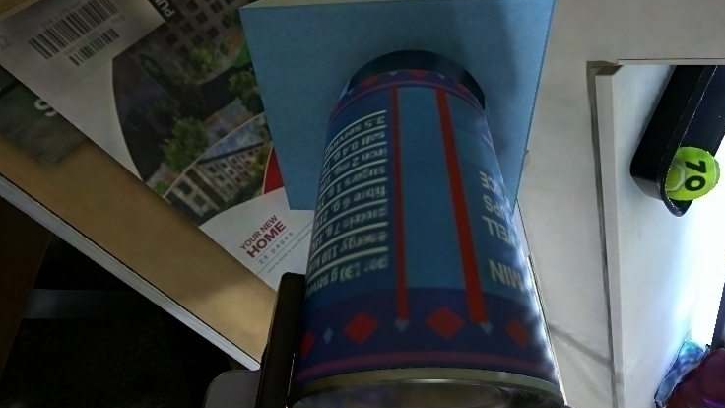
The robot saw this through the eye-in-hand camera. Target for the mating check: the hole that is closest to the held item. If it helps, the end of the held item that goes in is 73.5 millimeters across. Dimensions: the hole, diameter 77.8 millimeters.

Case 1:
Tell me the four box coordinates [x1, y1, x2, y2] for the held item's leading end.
[327, 67, 485, 189]
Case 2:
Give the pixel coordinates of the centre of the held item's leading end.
(405, 138)
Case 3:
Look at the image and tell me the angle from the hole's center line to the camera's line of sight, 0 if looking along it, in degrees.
25.6
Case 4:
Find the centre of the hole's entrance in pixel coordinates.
(410, 129)
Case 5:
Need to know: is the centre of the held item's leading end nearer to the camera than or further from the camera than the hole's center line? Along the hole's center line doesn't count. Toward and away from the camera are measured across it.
Nearer
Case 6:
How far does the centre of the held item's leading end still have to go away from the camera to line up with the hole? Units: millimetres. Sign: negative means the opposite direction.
3
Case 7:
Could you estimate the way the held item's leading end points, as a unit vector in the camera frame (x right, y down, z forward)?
[0.01, -0.78, 0.62]
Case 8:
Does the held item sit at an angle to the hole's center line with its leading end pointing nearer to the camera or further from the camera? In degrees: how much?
14.2° nearer
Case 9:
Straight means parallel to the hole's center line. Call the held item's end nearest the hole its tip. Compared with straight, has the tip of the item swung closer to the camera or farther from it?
closer
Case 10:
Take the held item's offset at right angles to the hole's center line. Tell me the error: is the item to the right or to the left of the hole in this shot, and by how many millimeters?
To the left, 2 millimeters
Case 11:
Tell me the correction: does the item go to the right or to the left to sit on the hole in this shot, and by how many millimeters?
To the right, 2 millimeters
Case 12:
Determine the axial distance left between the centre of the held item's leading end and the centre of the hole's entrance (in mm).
17
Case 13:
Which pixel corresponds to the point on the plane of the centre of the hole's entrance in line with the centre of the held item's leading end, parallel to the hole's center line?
(408, 123)
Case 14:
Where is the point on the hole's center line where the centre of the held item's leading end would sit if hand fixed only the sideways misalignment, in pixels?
(407, 145)
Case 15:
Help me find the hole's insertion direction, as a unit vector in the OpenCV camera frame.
[0.14, -0.59, 0.79]
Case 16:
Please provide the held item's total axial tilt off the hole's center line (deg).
16.5
